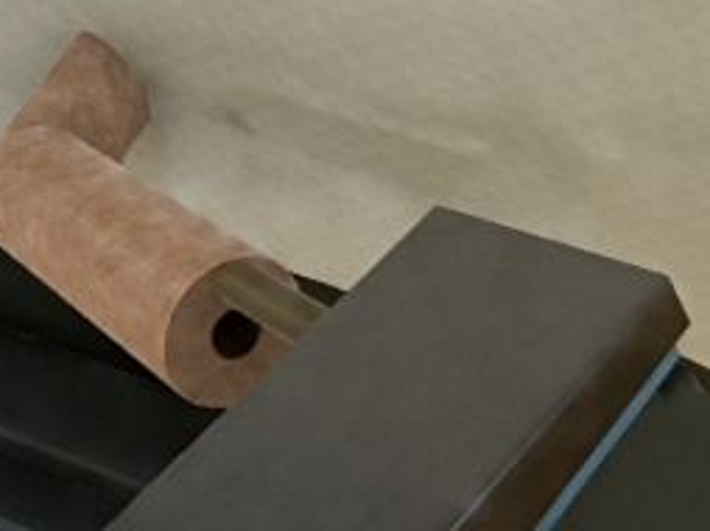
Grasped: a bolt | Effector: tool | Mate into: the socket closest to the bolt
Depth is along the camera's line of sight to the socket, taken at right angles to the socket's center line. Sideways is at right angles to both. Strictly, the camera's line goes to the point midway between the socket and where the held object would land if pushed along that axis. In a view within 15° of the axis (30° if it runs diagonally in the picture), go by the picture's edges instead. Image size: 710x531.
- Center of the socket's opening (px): (236, 333)
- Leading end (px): (235, 281)
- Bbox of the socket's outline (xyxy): [212, 307, 260, 358]
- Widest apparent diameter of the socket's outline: 55 px
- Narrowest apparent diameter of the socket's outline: 43 px
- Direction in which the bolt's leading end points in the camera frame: [-0.60, -0.25, 0.76]
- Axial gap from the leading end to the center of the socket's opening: 4.8 mm
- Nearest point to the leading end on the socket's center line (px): (258, 349)
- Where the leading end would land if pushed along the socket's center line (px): (213, 266)
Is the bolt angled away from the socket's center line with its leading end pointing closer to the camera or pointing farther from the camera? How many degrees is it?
Closer, 0.7 degrees
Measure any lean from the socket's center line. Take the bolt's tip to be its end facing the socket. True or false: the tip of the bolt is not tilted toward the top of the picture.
True
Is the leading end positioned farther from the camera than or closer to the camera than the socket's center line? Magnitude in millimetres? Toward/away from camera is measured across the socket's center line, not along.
Closer, 7.5 mm
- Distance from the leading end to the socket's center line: 8.7 mm
